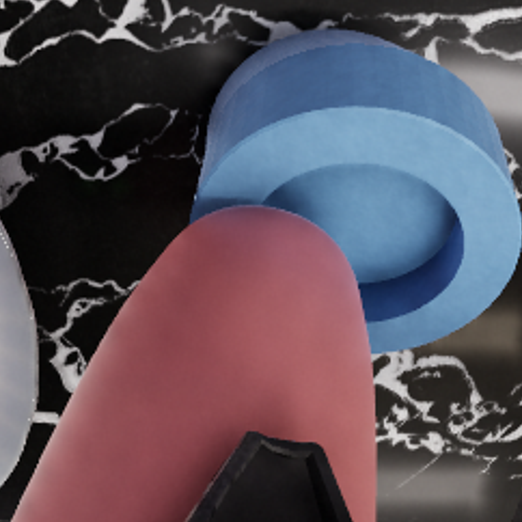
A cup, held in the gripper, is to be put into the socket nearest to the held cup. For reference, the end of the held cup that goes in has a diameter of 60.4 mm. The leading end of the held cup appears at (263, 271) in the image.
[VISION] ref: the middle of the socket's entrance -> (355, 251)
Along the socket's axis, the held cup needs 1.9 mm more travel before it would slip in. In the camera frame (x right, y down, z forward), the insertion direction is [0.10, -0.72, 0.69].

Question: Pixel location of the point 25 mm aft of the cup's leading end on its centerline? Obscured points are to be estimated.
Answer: (247, 336)
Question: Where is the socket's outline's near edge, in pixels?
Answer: (365, 163)
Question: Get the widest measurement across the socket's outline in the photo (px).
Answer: 217
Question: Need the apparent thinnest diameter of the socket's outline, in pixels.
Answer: 159
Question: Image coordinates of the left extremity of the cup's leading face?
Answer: (177, 261)
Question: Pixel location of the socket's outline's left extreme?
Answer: (246, 244)
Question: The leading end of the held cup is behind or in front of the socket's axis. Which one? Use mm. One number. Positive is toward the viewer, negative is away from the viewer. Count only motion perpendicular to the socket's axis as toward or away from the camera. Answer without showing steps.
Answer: -8.4
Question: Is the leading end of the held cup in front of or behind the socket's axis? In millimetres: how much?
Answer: 8.4 mm behind
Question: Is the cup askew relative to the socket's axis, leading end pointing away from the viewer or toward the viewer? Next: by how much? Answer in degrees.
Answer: 1° away
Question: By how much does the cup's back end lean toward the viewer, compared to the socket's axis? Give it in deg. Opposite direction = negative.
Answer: 1
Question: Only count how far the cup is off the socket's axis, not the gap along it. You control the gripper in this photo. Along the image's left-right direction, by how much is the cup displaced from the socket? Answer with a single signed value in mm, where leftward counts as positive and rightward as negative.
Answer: +25.9 mm
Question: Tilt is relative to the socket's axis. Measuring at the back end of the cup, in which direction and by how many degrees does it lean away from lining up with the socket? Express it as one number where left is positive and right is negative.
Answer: +5°
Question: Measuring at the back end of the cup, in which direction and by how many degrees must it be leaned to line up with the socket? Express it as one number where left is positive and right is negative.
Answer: -5°
